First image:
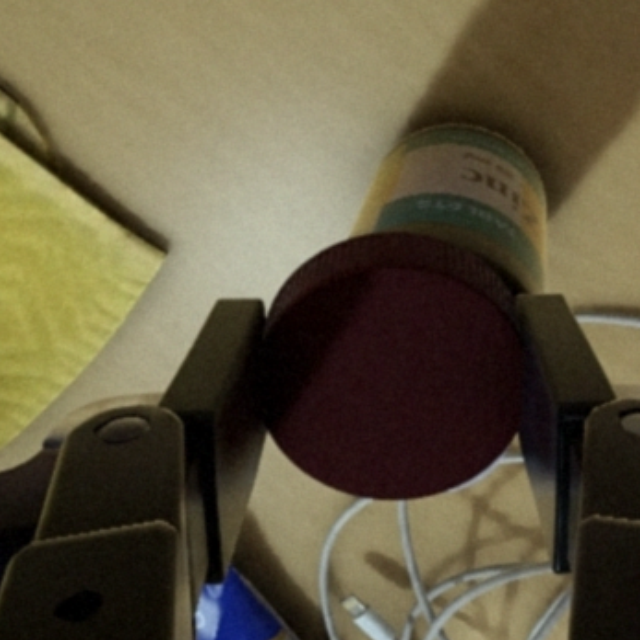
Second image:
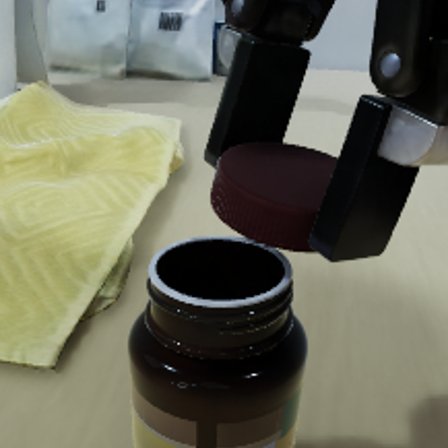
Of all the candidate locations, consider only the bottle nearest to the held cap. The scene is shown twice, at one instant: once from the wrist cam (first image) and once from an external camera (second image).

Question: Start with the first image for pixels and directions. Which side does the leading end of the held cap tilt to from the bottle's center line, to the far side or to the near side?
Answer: far side

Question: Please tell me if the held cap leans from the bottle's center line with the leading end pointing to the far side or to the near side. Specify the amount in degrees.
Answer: far side, 5.6 degrees

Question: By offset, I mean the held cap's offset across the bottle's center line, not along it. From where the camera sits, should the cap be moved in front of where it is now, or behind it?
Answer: behind

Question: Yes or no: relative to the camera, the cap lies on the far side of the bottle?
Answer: No

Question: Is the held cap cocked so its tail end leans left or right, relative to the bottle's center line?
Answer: right
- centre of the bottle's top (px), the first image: (413, 419)
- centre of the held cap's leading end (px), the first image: (394, 350)
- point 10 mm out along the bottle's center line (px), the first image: (405, 460)
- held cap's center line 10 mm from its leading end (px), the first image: (393, 388)
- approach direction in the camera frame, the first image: [0.14, -0.38, 0.91]
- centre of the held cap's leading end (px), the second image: (288, 209)
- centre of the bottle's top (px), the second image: (220, 266)
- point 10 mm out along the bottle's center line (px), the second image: (221, 229)
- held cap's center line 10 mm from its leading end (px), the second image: (296, 175)
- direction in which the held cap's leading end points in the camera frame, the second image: [-0.13, 0.93, 0.33]
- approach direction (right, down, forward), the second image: [0.00, 0.97, 0.24]
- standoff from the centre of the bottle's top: 9.5 mm
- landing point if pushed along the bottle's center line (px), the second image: (285, 242)
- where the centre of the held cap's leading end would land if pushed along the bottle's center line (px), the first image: (403, 315)

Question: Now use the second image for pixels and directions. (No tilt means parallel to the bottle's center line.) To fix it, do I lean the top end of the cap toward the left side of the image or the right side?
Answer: Left side

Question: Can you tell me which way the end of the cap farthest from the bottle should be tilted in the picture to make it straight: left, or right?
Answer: Left
